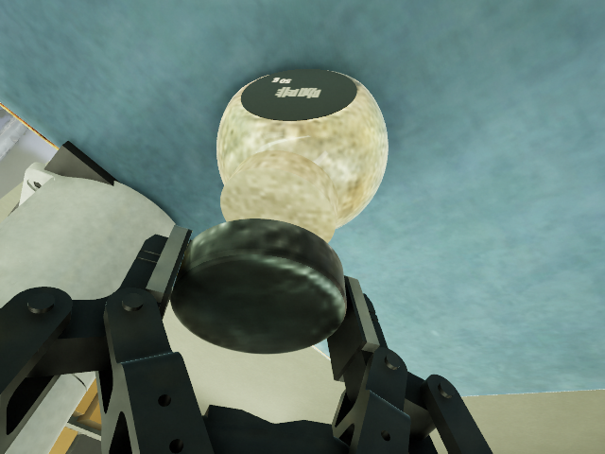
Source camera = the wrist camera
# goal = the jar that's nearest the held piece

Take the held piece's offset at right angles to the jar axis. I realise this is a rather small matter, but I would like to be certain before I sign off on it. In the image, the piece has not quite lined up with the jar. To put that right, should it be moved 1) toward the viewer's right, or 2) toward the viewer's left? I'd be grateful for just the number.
2
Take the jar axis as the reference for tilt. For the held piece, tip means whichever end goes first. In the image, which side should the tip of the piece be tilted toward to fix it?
Right
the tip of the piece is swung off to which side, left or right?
left
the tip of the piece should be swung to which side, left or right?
right
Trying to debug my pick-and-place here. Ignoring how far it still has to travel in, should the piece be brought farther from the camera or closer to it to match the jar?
Closer
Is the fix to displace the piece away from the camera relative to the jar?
No
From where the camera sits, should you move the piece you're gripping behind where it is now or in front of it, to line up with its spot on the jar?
In front
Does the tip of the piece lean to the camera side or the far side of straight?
It leans to the far side, by 6°.
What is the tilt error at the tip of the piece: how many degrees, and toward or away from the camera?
6° away from the camera
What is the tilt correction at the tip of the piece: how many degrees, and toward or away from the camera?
6° toward the camera
